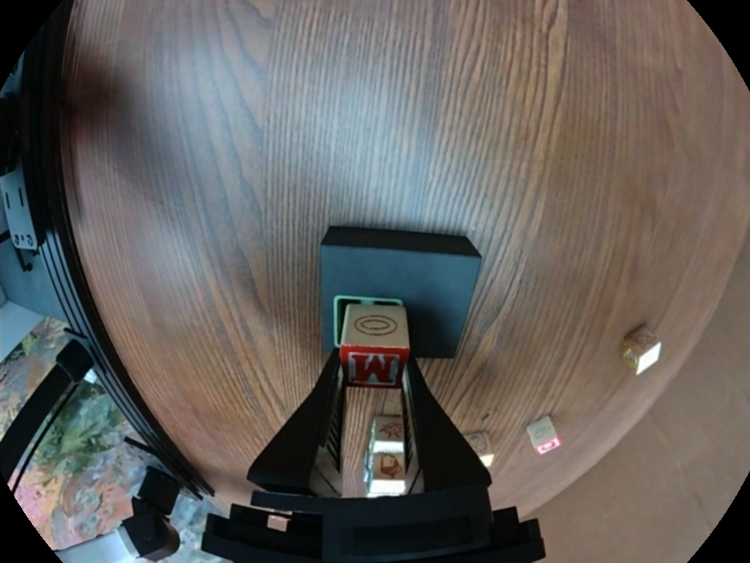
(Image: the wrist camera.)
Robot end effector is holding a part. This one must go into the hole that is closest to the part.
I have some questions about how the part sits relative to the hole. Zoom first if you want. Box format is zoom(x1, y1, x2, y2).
zoom(310, 250, 470, 410)
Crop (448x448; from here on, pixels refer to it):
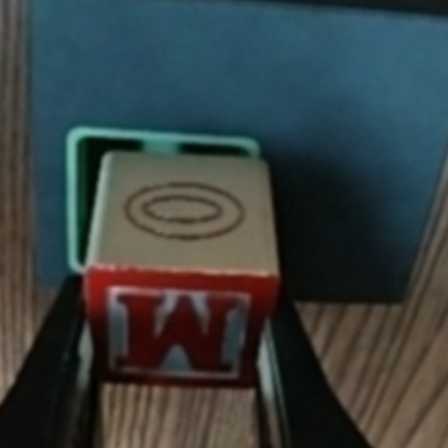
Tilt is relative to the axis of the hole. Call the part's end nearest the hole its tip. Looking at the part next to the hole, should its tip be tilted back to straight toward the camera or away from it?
Its tip should be tilted back away from the camera.
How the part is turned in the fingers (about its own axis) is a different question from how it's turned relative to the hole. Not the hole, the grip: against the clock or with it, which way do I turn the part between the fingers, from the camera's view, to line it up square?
against
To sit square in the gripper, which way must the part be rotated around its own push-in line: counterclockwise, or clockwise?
It must be rotated counterclockwise, by 4 degrees.
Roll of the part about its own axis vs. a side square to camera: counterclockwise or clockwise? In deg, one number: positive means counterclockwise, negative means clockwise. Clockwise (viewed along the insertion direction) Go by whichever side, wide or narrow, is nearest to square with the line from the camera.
-1
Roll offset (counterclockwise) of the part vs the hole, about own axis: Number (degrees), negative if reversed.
1
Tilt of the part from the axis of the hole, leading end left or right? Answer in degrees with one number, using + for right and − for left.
1
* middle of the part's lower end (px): [182, 214]
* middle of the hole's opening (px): [159, 210]
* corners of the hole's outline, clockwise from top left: [75, 134], [252, 146], [233, 276], [76, 266]
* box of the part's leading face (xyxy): [103, 148, 269, 272]
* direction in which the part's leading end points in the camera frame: [0.02, -0.54, 0.84]
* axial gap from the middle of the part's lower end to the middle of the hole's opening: 1.2 mm
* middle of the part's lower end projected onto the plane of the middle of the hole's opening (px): [182, 210]
